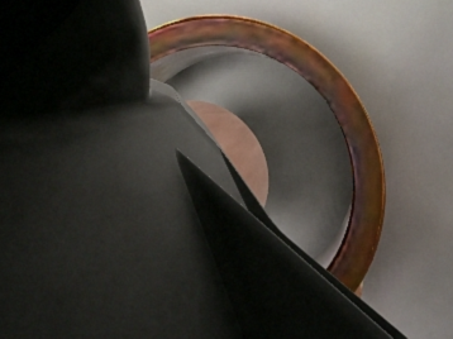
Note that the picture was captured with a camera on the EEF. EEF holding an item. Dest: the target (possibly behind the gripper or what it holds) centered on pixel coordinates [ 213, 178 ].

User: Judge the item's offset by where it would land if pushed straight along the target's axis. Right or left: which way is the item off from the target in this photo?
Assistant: It's off to the left.

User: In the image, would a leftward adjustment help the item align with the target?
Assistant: No

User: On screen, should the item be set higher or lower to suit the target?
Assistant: lower

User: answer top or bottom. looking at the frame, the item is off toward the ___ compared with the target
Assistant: top
